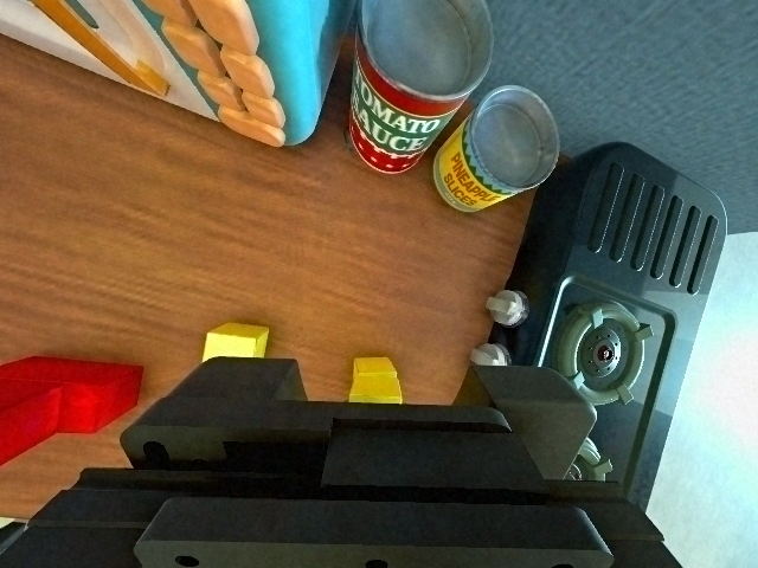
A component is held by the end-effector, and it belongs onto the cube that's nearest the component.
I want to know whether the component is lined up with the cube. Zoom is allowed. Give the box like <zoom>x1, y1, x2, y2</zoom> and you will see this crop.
<zoom>310, 320, 430, 440</zoom>
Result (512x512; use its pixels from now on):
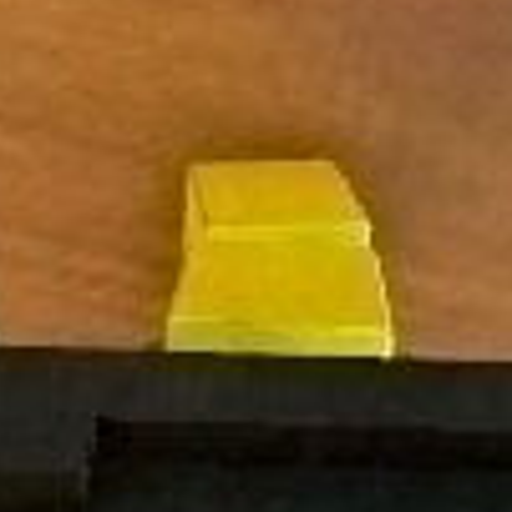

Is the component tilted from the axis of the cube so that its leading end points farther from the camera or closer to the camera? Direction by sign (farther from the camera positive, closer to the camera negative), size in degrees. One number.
+8

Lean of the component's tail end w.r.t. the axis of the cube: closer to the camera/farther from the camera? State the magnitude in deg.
8° closer

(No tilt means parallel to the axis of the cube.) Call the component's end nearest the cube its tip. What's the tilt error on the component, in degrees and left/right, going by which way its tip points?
9° right

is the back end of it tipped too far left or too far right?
left

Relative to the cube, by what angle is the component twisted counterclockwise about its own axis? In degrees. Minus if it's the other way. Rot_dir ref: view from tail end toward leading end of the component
-1

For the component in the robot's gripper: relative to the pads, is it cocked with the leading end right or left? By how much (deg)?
Can't tell exactly from this view: probably between 17° left and 14° right. A closer look or another angle would help.

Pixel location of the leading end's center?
[276, 332]

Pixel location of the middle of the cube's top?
[285, 309]

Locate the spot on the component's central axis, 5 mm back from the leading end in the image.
[276, 347]

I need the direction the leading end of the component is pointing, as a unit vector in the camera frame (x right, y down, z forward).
[-0.01, 0.04, 1.00]

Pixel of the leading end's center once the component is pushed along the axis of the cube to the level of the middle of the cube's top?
[270, 313]
